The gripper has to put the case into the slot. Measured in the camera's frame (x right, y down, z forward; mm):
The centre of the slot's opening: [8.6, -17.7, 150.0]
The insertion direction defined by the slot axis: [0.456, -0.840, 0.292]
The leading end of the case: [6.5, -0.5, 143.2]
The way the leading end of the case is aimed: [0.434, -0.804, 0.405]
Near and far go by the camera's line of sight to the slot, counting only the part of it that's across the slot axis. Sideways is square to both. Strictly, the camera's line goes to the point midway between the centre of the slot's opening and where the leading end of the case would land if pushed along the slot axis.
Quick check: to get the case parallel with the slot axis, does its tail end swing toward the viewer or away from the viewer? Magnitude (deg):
6.9° away
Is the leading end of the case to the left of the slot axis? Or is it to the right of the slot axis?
Right
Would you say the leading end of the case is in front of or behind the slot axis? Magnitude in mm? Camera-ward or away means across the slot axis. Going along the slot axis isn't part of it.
1.7 mm in front
